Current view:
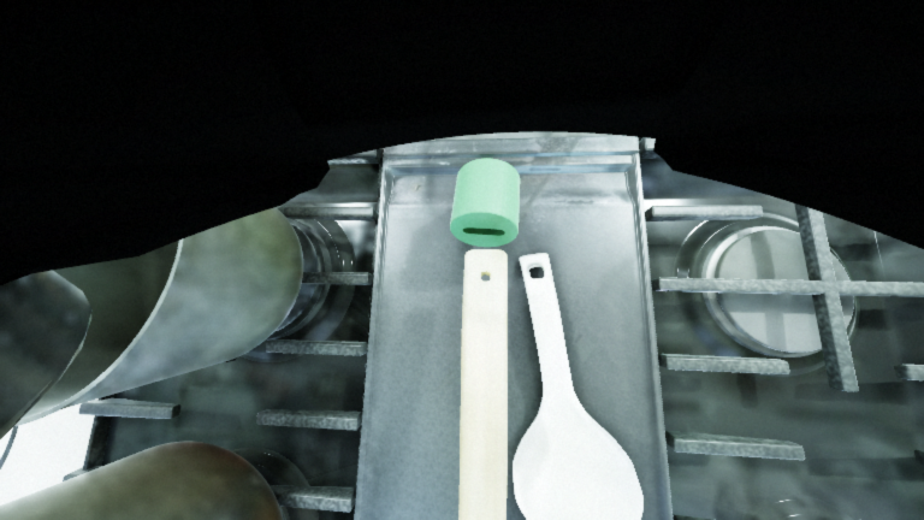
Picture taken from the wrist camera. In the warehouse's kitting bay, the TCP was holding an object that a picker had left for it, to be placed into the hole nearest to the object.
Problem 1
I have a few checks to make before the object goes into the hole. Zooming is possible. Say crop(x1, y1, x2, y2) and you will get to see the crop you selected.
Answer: crop(350, 180, 580, 410)
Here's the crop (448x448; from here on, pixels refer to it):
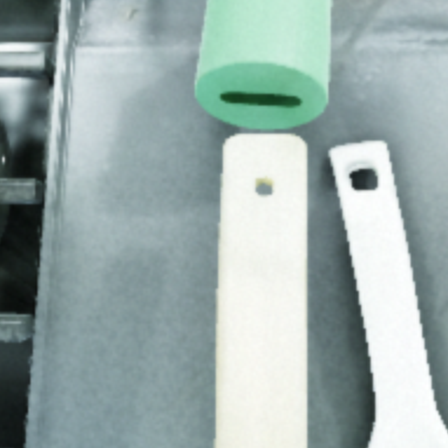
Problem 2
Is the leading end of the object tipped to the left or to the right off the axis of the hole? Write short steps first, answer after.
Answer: Leading end at (264, 137)
50 mm back along its center line: (264, 295)
If it were straight, that would be at (251, 294)
The difference has a component of 12.7 px to the right
At about 3.52 px/mm, that's 12.7 / 3.52 = 3.6 mm
Its back end leans asin(3.6 / 50) = 4° that way, so its leading end points to the left
=> Left
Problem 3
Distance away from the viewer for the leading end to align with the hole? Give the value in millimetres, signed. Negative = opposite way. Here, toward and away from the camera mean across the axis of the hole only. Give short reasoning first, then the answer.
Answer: Leading end at (264, 137), hole at (260, 99)
Gap along the axis ≈ 17.8 mm
Pushed straight in, it lands at (268, 90)
Its miss has a component of 9.7 px toward the viewer
Scale that way ≈ 1.51 px/mm
Offset = 9.7 / 1.51 = 6.4 mm
=> 6.4
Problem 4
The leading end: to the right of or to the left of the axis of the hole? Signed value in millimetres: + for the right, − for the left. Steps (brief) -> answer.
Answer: Leading end at (264, 137), hole at (260, 99)
Gap along the axis ≈ 17.8 mm
Pushed straight in, it lands at (268, 90)
Its miss has a component of 7.6 px to the right
Scale that way ≈ 2.94 px/mm
Offset = 7.6 / 2.94 = 2.6 mm
=> 2.6
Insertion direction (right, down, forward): [0.11, -0.91, 0.41]
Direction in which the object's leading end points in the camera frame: [0.04, -0.92, 0.40]
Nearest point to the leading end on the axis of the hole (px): (256, 145)
